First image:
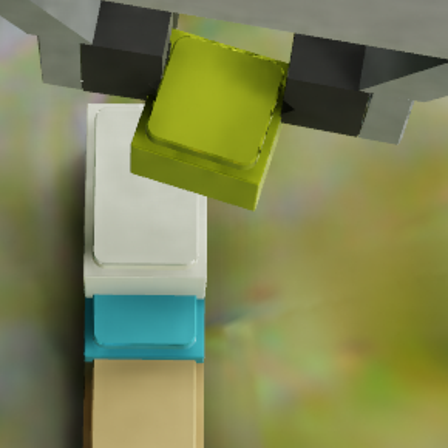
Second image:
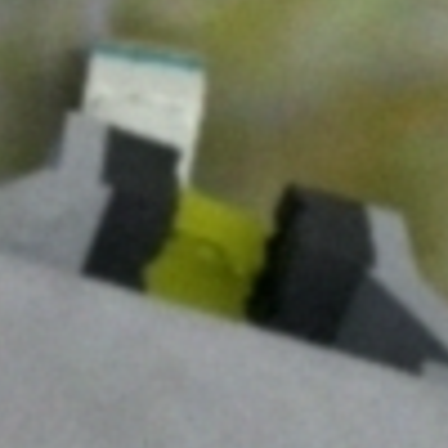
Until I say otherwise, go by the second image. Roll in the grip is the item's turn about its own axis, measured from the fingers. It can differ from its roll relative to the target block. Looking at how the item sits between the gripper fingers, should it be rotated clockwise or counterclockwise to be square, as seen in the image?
Counterclockwise

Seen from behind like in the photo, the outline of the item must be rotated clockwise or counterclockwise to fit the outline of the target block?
counterclockwise

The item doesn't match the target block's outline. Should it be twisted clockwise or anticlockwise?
anticlockwise

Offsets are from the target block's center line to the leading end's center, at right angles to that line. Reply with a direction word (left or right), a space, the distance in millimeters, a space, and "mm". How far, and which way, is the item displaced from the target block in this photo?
right 7.9 mm
